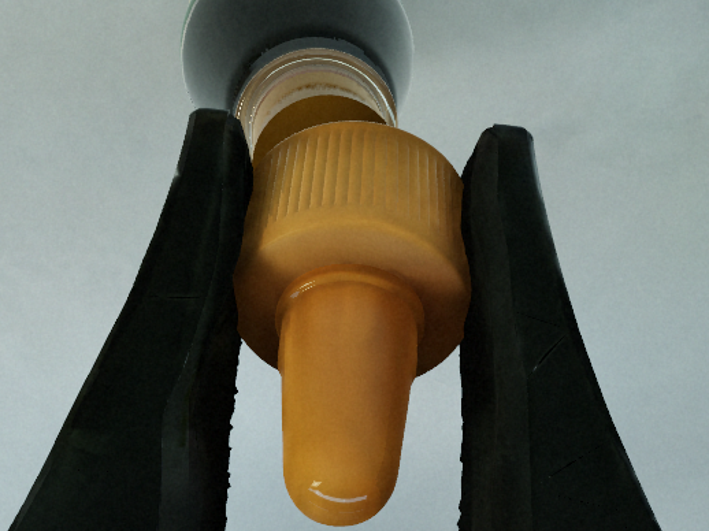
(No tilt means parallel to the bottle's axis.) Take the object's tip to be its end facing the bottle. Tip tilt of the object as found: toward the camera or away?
As found, the tip is tilted 12° toward the camera.

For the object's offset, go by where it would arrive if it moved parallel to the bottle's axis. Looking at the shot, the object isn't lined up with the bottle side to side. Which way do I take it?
Left

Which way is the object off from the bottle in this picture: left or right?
right

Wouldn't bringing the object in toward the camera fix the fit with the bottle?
No

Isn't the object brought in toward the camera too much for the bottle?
Yes

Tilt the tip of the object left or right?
Left

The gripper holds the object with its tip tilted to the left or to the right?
The tip is tilted to the right.
